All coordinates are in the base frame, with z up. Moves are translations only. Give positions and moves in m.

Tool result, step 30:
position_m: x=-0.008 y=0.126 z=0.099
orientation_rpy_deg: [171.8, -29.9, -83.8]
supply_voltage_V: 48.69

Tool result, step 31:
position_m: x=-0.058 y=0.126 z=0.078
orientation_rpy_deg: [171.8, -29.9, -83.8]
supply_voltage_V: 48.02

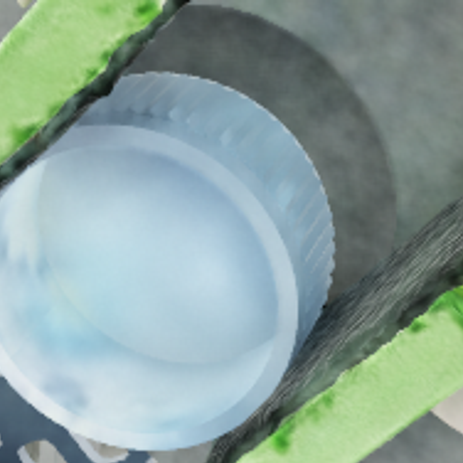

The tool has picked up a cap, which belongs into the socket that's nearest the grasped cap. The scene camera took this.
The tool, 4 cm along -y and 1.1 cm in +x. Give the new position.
x=-0.047 y=0.086 z=0.078

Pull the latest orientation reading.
[171.8, -29.9, -83.8]

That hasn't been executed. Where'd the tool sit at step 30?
x=-0.008 y=0.126 z=0.099
